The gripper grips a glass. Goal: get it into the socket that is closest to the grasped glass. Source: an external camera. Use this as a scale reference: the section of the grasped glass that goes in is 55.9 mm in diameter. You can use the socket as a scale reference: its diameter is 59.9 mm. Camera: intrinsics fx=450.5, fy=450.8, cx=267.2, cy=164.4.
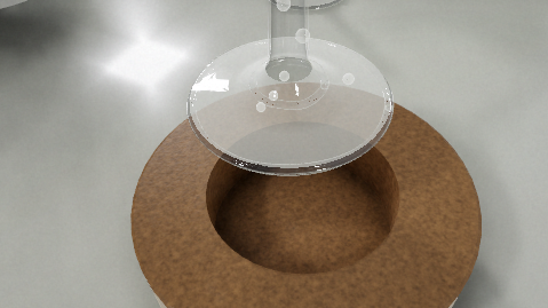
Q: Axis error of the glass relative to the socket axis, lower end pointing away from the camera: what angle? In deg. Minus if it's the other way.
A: -0.1

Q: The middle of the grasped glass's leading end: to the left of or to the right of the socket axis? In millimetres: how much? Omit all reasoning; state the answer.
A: 3.4 mm left

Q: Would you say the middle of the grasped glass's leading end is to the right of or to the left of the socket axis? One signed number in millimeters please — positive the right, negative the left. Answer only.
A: -3.4

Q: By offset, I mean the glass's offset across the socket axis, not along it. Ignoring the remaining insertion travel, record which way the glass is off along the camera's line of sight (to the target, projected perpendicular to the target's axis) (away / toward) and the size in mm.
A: Away, 7.1 mm

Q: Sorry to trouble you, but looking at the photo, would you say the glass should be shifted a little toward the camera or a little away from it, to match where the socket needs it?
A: toward

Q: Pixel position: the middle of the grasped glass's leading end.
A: [289, 100]

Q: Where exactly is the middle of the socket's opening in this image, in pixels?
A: [301, 186]

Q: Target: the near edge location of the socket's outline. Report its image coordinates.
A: [303, 274]

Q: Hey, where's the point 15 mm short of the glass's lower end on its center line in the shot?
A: [288, 54]

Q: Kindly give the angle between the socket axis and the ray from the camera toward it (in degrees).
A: 38.9

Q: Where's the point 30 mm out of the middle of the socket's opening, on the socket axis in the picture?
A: [301, 115]

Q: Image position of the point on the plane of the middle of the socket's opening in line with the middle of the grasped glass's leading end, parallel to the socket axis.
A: [290, 169]

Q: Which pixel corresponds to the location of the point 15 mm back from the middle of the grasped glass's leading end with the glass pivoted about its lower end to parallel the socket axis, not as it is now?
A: [288, 54]
